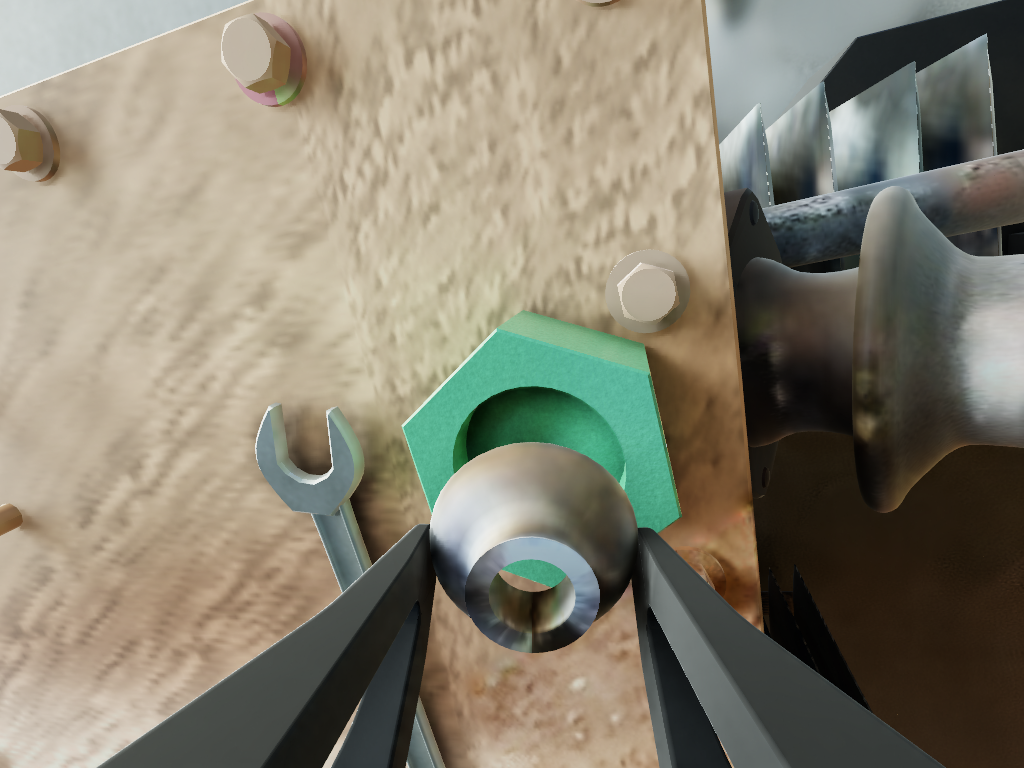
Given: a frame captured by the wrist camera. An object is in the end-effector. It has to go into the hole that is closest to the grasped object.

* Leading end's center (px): [532, 532]
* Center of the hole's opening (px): [536, 470]
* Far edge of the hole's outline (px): [512, 541]
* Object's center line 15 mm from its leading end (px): [532, 577]
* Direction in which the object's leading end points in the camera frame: [0.05, -0.26, 0.96]
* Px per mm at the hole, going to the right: 3.9
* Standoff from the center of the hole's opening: 23.7 mm
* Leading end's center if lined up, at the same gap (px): [518, 518]
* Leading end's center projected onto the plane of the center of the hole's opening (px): [548, 482]
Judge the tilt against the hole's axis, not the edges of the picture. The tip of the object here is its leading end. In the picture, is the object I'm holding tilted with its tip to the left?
Yes
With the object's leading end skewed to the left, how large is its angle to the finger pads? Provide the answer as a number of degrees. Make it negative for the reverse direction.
0
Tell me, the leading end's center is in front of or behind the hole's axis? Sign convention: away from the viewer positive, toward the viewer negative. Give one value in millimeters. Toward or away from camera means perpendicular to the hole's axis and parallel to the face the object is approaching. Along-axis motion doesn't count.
+2.0
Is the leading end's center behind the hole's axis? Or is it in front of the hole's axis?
Behind
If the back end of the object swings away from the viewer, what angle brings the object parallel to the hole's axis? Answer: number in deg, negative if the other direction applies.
+3
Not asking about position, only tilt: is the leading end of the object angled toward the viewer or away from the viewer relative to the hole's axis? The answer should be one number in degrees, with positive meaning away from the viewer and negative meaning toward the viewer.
+3
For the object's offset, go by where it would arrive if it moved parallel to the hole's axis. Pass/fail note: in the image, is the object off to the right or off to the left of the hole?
Off to the right
